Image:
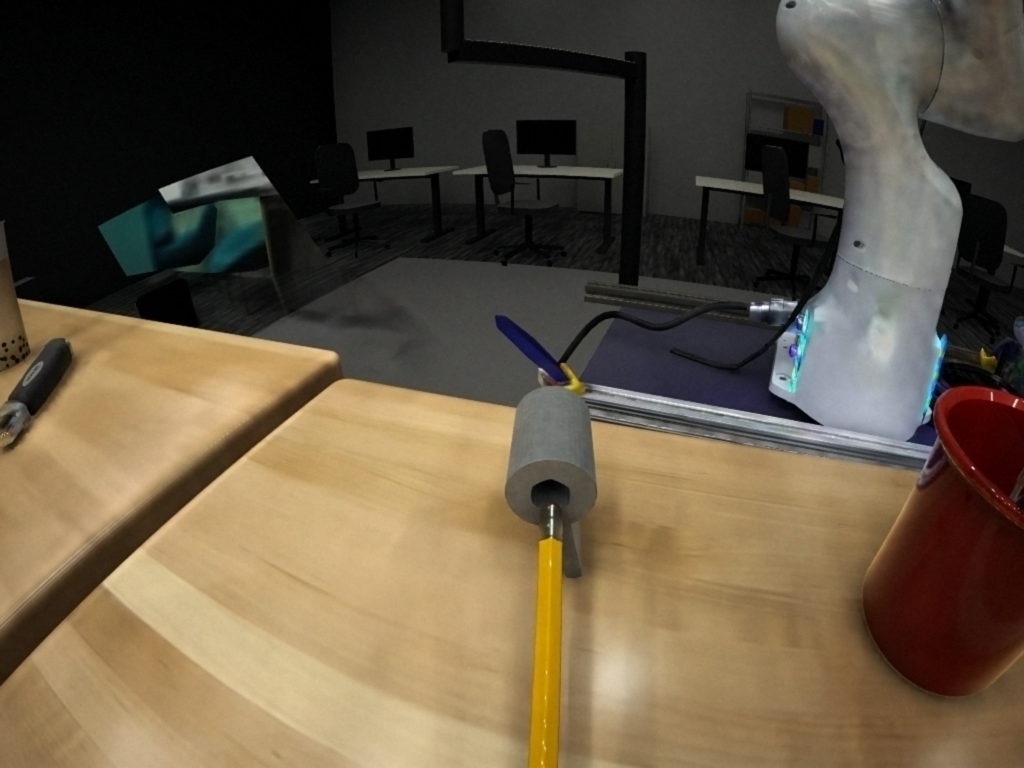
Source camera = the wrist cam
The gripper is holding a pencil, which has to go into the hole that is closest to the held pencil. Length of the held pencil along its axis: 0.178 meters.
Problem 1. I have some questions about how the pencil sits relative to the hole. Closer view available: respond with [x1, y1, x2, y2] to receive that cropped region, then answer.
[490, 460, 620, 590]
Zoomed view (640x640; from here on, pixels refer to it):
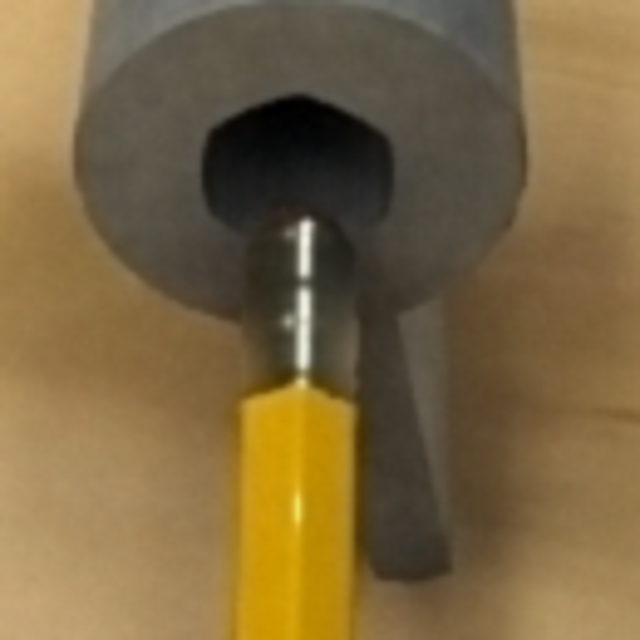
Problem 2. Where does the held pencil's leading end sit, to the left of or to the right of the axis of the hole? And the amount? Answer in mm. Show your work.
Leading end at (300, 233), hole at (299, 174)
Gap along the axis ≈ 2.1 mm
Pushed straight in, it lands at (301, 211)
Its miss has a component of 2.6 px to the right
Scale that way ≈ 15.37 px/mm
Offset = 2.6 / 15.37 = 0.2 mm
So: Right, 0.2 mm
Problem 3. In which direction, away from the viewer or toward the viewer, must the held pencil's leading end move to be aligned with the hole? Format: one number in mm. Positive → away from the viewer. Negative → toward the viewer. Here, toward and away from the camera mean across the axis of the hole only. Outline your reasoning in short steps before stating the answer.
Leading end at (300, 233), hole at (299, 174)
Gap along the axis ≈ 2.1 mm
Pushed straight in, it lands at (301, 211)
Its miss has a component of 36.8 px away from the viewer
Scale that way ≈ 11.26 px/mm
Offset = 36.8 / 11.26 = 3.3 mm
So: -3.3
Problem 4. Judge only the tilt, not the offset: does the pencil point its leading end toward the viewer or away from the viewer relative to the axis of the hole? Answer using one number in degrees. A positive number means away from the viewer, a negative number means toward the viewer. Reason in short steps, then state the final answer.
Leading end at (300, 233)
20 mm back along its center line: (295, 490)
If it were straight, that would be at (293, 463)
The difference has a component of 29.0 px away from the viewer
At about 10.89 px/mm, that's 29.0 / 10.89 = 2.7 mm
Its tail end leans asin(2.7 / 20) = 8° that way, so its leading end points toward the viewer
So: -8
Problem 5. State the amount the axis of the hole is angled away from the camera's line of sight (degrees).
42 degrees
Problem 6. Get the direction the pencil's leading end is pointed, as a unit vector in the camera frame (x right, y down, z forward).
[0.07, -0.60, 0.80]
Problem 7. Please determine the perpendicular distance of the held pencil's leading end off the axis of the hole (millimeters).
3.3 mm
